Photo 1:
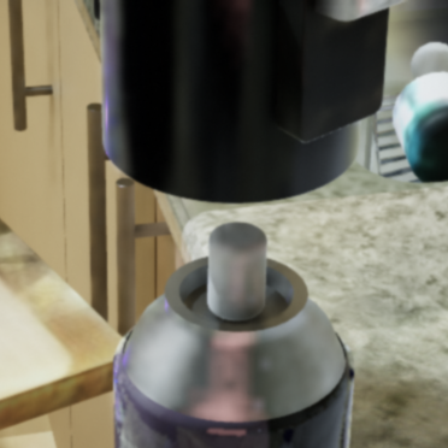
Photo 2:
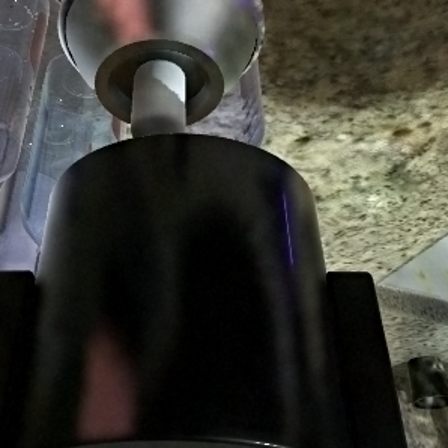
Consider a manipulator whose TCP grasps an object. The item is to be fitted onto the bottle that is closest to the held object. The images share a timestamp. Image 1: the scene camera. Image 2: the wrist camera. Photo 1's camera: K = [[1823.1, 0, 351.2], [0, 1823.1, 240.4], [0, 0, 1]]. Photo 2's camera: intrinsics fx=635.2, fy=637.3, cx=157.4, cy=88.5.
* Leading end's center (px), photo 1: (231, 138)
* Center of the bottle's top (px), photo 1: (237, 234)
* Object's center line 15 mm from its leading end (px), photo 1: (233, 71)
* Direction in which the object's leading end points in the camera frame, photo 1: [-0.05, 0.85, 0.53]
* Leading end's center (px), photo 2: (181, 217)
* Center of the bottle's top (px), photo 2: (158, 134)
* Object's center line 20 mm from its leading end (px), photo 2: (180, 316)
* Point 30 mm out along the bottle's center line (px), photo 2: (154, 262)
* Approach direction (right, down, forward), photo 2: [0.02, -0.72, 0.69]
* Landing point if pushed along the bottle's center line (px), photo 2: (180, 139)
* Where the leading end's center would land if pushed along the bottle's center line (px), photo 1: (229, 221)
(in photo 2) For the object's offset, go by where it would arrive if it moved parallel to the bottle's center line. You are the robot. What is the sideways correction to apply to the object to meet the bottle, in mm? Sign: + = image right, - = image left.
-5 mm
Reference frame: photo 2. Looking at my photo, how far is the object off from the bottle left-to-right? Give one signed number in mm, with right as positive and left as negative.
+5 mm
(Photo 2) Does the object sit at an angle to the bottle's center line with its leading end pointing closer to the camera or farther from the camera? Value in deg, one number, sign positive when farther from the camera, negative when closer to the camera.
+1
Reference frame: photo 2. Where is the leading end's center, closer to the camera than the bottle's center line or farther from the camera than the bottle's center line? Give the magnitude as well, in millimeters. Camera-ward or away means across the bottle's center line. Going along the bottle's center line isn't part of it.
1 mm farther
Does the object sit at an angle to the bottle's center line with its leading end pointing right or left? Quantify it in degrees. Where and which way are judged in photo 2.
0°
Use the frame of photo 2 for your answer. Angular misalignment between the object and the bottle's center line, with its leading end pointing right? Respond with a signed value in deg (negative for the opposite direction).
0
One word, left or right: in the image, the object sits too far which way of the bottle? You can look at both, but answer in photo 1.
left
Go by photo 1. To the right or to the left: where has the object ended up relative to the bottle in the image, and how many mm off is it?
To the left, 2 mm
